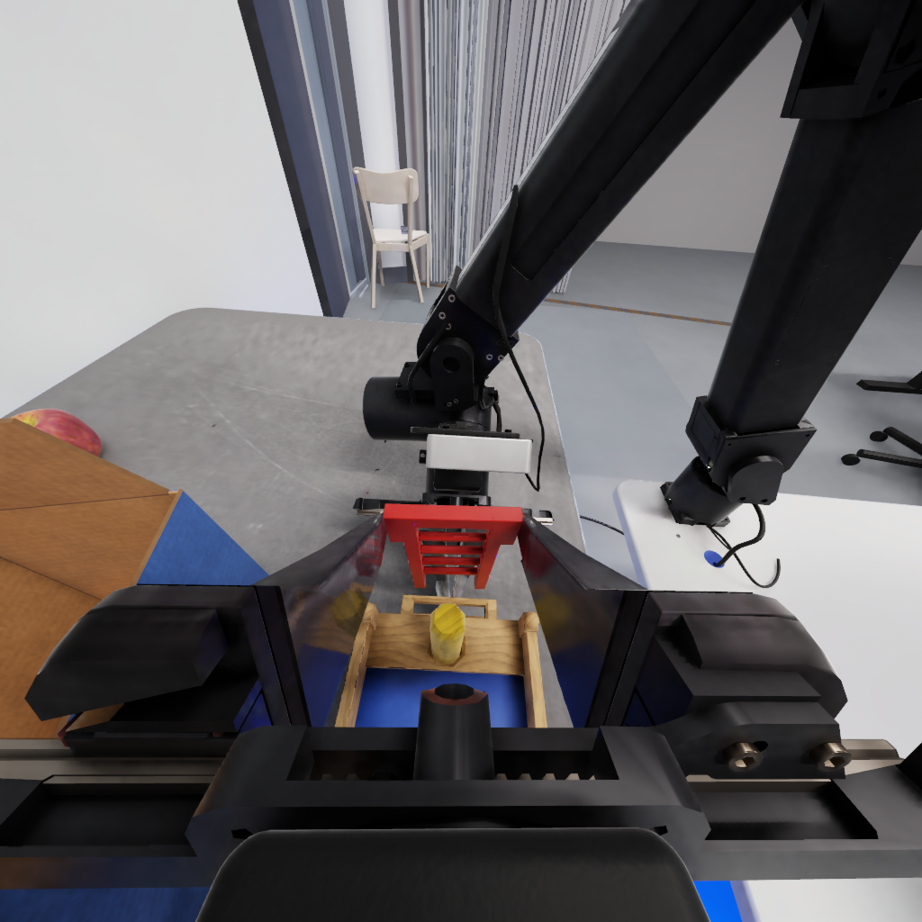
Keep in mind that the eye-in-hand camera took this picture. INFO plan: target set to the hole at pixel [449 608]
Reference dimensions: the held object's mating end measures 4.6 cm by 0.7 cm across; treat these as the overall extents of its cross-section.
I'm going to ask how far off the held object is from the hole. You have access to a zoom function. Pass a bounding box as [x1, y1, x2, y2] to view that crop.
[340, 430, 560, 650]
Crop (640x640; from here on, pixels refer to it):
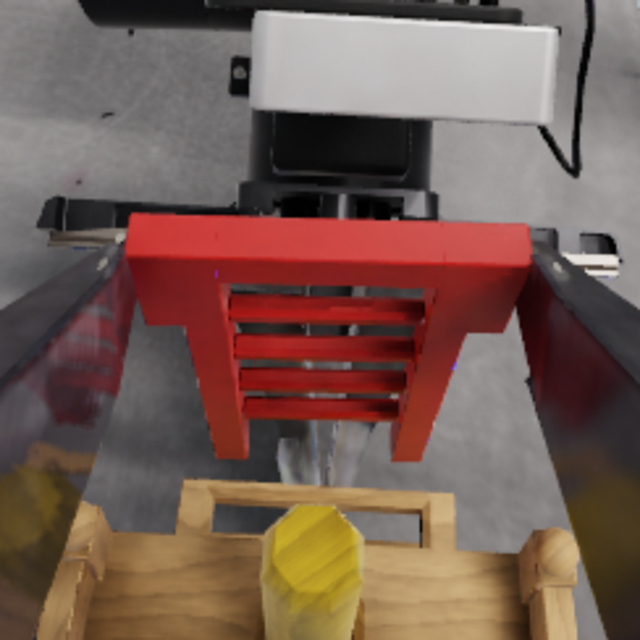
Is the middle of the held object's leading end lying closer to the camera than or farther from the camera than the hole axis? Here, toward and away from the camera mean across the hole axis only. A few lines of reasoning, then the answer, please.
Bottom at (318, 451), hole at (316, 518)
Gap along the axis ≈ 2.8 mm
Pushed straight in, it lands at (318, 455)
Its miss has a component of 62.2 px farther from the camera
Scale that way ≈ 4.54 px/mm
Offset = 62.2 / 4.54 = 13.7 mm
Final answer: farther
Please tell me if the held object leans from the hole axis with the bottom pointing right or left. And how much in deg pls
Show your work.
Bottom at (318, 451)
50 mm back along its center line: (323, 371)
If it were straight, that would be at (324, 352)
The difference has a component of 0.4 px left
At about 5.3 px/mm, that's 0.4 / 5.3 = 0.1 mm
Its upper end leans asin(0.1 / 50) = 0° that way
Final answer: 0°
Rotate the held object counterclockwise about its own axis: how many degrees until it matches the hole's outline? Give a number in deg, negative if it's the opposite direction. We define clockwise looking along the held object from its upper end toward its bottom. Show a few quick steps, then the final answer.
Across its bottom, its midline runs from (223, 449) to (413, 453)
Matched to the hole, that would run from (224, 446) to (413, 456)
So it's rolled about 2° counterclockwise
Final answer: -2
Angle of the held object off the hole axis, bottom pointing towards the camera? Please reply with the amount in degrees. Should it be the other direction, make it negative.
-4
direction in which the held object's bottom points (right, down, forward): [-0.04, 0.61, 0.79]
